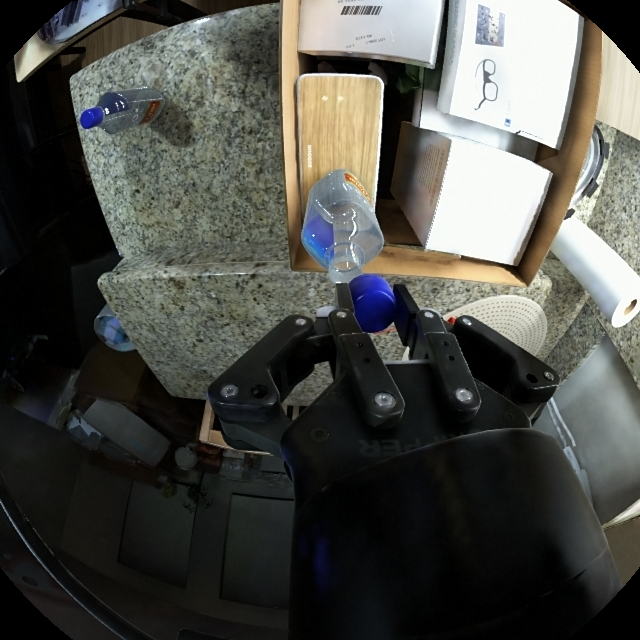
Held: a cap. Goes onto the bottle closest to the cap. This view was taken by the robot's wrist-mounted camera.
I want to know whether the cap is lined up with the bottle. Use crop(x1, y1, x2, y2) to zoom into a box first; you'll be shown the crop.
crop(320, 240, 440, 360)
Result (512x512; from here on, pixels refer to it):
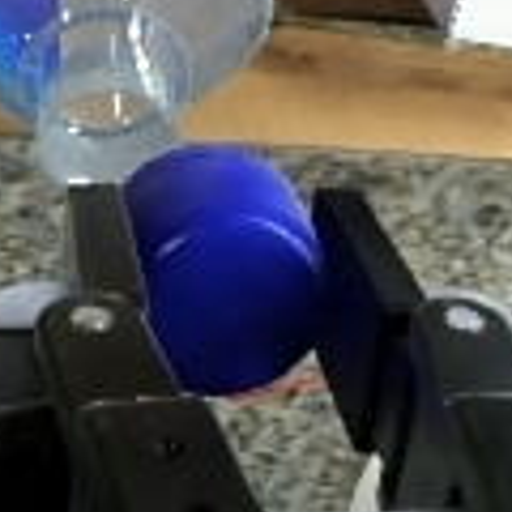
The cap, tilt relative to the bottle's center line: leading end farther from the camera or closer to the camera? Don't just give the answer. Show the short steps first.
If it were straight, the cap would be seen about 41° from end-on
It's seen about 29° from end-on
Its back end leans 41 - 29 = 12° closer to the camera, so its leading end points farther from the camera
=> Farther
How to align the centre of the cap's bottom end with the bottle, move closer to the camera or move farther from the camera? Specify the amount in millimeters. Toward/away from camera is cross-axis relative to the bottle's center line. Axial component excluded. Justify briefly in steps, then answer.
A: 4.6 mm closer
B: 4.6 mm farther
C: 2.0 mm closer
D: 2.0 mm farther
Leading end at x=202, y=237, bottle at x=109, y=146
Gap along the axis ≈ 32.1 mm
Pushed straight on, it lands at x=182, y=116
Its miss has a component of 21.9 px closer to the camera
Scale that way ≈ 4.8 px/mm
Offset = 21.9 / 4.8 = 4.6 mm
=> B
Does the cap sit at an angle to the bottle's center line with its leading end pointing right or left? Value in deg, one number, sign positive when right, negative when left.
-4
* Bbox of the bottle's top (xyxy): [36, 84, 183, 204]
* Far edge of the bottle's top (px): x=118, y=204
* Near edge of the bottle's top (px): x=100, y=84
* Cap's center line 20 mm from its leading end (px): x=225, y=306
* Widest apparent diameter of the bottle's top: 148 px
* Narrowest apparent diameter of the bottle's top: 118 px
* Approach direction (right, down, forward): [0.03, -0.71, 0.71]
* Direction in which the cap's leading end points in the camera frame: [-0.01, -0.53, 0.85]
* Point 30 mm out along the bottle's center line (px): x=118, y=261
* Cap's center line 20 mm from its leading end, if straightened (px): x=217, y=332
